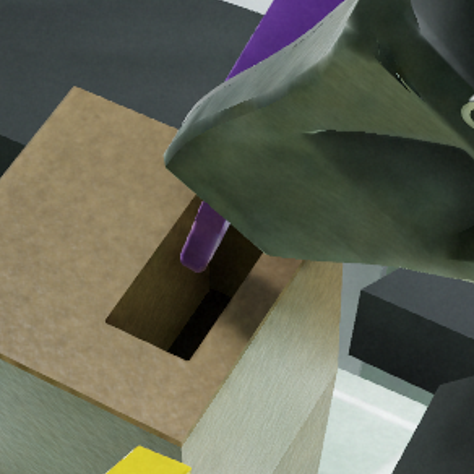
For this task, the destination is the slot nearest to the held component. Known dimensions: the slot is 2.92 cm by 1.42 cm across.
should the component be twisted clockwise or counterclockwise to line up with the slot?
clockwise
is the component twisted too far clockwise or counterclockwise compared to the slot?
counterclockwise
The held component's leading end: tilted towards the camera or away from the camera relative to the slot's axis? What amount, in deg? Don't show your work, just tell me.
Away, 11°
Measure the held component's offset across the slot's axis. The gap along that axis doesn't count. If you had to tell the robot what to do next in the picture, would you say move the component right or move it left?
I'd say move it left.
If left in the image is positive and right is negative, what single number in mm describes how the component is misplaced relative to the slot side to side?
-4.4 mm
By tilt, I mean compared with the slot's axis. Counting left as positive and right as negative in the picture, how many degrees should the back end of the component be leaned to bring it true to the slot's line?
12°
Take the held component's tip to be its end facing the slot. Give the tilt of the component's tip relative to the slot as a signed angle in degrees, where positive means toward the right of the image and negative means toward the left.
-12°
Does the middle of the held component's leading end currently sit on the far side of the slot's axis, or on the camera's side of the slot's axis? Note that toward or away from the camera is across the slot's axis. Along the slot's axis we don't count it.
Far side
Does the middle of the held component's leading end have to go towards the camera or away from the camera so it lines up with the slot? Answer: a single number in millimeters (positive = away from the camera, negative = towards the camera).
-8.2
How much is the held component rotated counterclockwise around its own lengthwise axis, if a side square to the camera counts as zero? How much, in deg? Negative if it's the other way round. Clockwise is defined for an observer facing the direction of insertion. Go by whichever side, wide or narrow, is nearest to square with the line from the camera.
-5
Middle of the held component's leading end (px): (223, 209)
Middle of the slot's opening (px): (197, 268)
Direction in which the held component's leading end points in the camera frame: [-0.16, 0.39, 0.91]
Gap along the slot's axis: 3.3 mm
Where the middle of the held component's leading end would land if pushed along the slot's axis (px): (224, 222)
